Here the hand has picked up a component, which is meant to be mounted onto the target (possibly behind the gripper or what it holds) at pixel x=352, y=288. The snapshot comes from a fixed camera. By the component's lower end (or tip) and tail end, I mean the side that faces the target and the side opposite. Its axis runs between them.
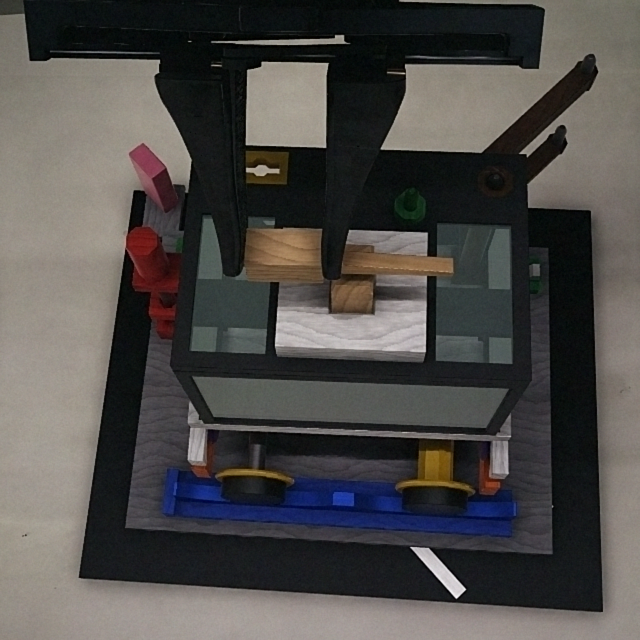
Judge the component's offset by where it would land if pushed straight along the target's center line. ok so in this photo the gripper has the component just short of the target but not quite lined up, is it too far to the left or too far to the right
too far to the left
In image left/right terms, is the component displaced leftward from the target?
Yes
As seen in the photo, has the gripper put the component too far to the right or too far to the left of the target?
It has put it too far to the left.
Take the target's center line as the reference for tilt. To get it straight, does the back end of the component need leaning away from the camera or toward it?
Away from the camera
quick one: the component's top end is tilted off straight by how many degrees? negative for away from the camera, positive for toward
+1.6°
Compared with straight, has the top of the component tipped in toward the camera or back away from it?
It has tipped 1.6 degrees in toward the camera.
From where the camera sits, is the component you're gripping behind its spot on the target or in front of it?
In front
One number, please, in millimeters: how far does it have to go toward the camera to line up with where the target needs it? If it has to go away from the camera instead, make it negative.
-4 mm
